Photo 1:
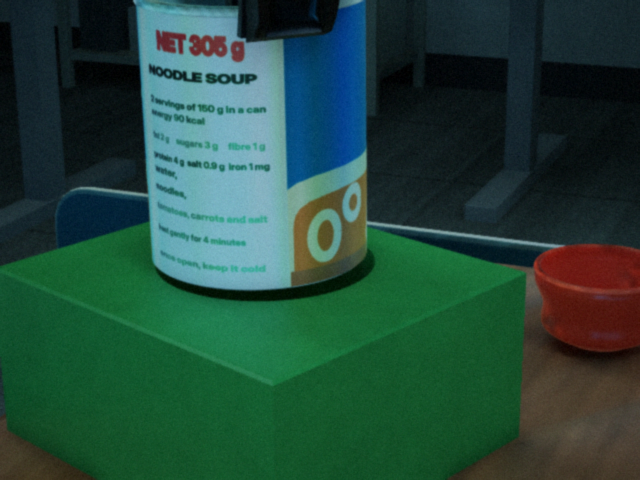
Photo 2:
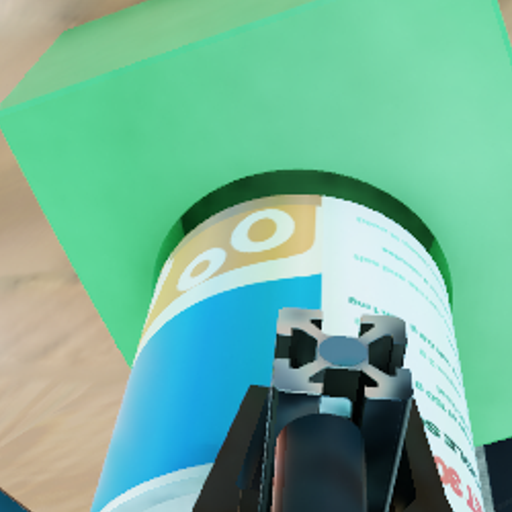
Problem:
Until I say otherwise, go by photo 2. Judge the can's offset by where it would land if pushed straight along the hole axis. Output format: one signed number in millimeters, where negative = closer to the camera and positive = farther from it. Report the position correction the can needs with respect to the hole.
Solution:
-4
